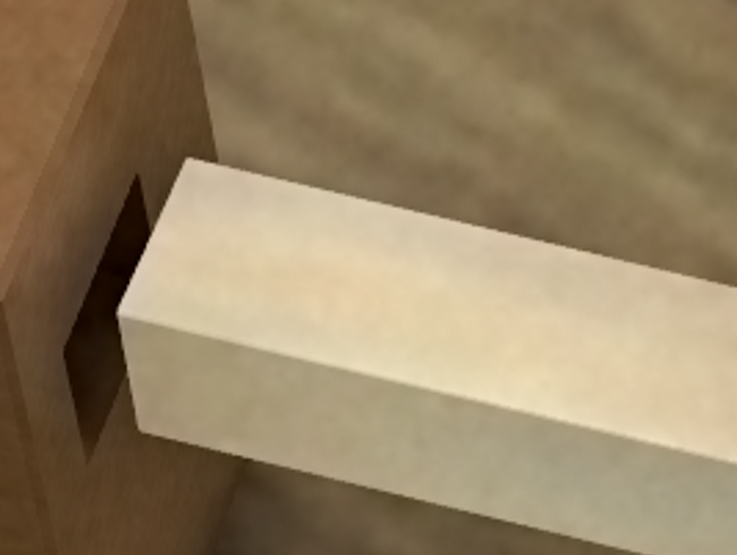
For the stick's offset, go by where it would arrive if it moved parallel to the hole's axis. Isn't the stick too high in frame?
Yes
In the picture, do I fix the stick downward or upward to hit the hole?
Fix it downward in the picture.
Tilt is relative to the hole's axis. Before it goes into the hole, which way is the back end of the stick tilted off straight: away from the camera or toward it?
The back end is tilted 2° toward the camera.
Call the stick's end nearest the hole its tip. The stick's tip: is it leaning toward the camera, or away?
away
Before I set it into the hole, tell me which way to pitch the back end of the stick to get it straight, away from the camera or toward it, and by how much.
Away from the camera by 2°
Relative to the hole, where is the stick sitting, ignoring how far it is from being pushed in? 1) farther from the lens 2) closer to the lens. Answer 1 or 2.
2
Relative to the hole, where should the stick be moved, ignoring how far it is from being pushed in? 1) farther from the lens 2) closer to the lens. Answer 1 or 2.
1
